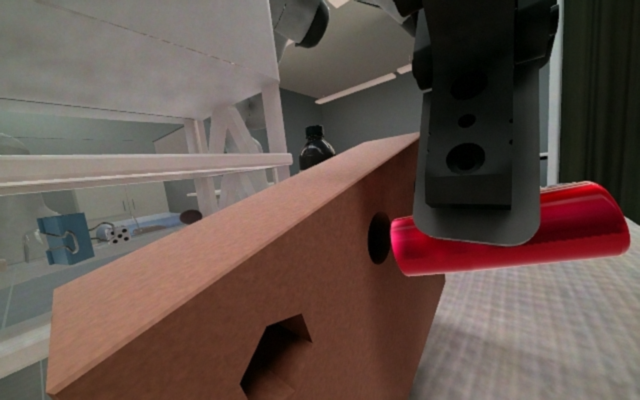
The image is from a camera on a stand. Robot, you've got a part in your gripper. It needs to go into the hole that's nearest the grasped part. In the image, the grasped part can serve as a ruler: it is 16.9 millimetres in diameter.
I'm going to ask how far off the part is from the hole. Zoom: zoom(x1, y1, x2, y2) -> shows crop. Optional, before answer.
zoom(270, 30, 640, 400)
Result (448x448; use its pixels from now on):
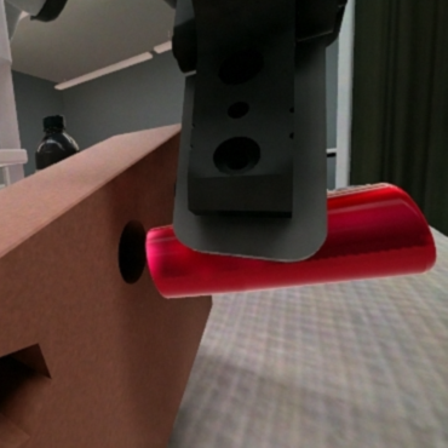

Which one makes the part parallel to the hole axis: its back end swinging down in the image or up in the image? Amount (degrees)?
16° down

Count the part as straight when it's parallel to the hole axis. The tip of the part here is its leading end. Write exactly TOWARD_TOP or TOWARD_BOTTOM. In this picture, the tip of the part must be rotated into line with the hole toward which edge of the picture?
TOWARD_TOP

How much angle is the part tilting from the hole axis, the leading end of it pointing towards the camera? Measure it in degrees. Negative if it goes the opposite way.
2

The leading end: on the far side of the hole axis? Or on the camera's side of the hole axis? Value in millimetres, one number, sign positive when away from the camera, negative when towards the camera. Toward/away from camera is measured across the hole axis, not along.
-3.2

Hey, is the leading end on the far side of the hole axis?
no

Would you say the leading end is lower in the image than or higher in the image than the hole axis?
lower

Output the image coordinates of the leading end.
(159, 262)

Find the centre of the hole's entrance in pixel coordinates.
(133, 251)

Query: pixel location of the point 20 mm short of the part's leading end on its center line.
(255, 248)

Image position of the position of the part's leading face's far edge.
(170, 263)

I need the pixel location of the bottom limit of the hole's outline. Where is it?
(131, 284)

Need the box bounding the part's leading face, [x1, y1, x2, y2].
[145, 229, 172, 297]

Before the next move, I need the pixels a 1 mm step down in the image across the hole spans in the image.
3.6

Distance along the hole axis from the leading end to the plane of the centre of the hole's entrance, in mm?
8.6 mm

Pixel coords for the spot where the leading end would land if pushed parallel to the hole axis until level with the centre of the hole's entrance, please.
(128, 257)

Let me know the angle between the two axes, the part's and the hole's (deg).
16
